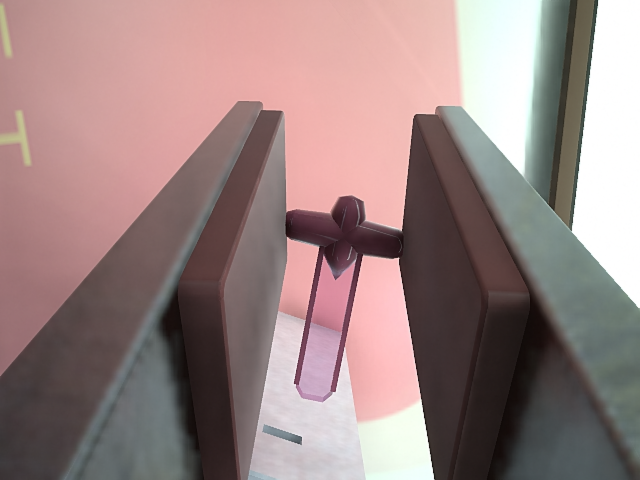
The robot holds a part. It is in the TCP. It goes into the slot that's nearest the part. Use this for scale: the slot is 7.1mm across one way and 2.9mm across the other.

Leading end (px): (312, 397)
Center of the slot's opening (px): (282, 434)
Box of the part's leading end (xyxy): [293, 391, 330, 404]
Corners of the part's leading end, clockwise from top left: (295, 391), (330, 398), (330, 404), (293, 396)
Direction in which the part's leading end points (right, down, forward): [-0.18, 0.97, 0.14]
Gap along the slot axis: 12 mm
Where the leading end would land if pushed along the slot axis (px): (286, 468)
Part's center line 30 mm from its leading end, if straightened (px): (381, 212)

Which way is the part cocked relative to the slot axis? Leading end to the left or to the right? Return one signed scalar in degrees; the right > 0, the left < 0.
8.9

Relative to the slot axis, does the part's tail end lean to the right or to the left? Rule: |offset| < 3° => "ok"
Left

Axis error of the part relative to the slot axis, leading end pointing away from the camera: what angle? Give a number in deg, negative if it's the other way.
1.7

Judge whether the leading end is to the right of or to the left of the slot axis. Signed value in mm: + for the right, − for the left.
2

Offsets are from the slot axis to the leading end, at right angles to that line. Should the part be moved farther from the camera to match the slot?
Yes

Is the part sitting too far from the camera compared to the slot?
No

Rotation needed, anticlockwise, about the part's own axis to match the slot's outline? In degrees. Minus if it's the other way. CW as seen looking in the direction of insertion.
3.6

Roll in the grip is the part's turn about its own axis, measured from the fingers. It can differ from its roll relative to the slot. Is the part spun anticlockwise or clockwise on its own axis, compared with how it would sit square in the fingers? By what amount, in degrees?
Clockwise, 1.5°
